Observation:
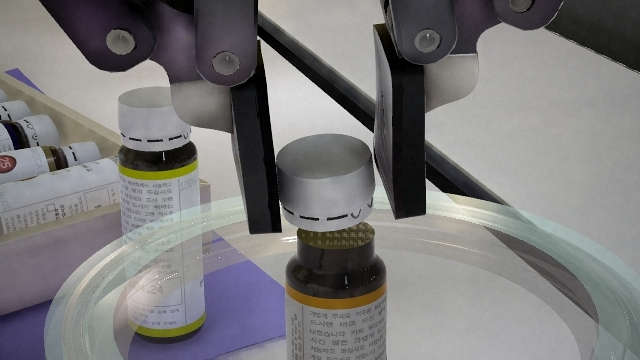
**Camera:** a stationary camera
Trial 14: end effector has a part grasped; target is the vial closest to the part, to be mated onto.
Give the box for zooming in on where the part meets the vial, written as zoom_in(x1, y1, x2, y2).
zoom_in(250, 130, 420, 300)
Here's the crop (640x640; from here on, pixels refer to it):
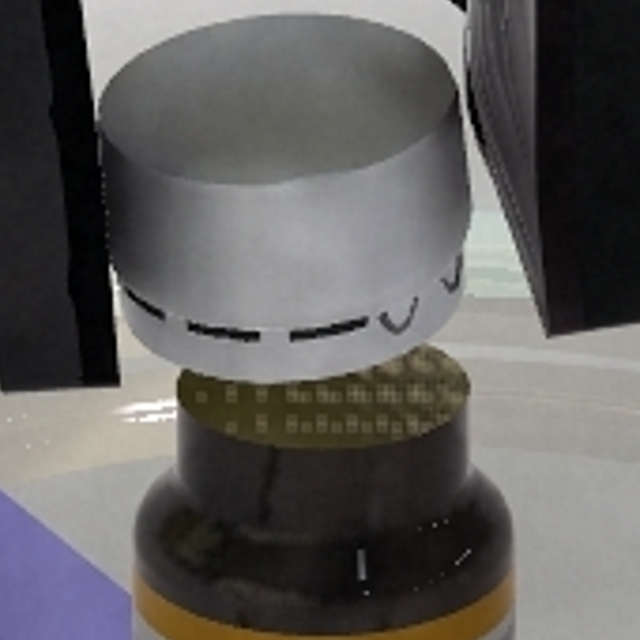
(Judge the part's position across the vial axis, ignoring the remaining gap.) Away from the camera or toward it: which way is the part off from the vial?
toward
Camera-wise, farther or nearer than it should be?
Nearer
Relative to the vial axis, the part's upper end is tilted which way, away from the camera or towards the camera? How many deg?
8 degrees towards
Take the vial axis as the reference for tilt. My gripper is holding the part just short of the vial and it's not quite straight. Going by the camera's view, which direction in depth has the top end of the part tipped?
Toward the camera
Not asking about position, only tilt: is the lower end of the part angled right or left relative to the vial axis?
right
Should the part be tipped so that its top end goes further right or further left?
right
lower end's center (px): [293, 291]
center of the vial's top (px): [322, 385]
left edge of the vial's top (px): [174, 386]
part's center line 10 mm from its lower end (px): [280, 145]
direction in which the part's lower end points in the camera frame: [0.08, 0.87, 0.50]
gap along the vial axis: 8.8 mm
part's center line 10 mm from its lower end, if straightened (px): [292, 135]
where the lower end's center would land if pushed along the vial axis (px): [293, 424]
